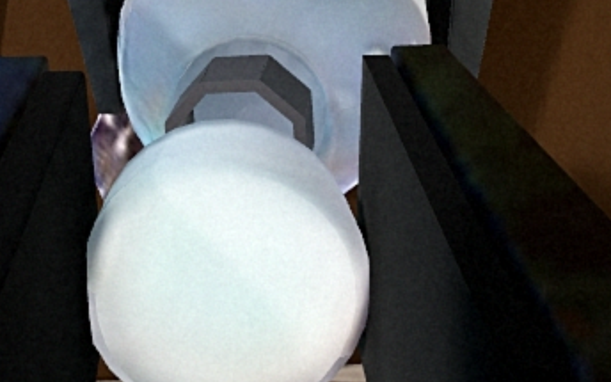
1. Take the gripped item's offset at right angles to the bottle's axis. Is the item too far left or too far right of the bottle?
right
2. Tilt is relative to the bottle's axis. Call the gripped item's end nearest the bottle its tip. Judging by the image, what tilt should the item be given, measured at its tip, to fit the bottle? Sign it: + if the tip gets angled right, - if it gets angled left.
5°
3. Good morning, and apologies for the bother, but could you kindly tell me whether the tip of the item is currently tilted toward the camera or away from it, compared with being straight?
Away
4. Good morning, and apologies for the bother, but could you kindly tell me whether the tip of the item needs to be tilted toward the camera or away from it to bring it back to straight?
Toward
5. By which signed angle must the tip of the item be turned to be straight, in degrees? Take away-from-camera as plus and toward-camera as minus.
-13°
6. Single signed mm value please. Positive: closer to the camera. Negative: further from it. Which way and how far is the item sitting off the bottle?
3
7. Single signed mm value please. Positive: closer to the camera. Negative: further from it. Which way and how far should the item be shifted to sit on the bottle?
-3
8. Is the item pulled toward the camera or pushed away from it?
pulled
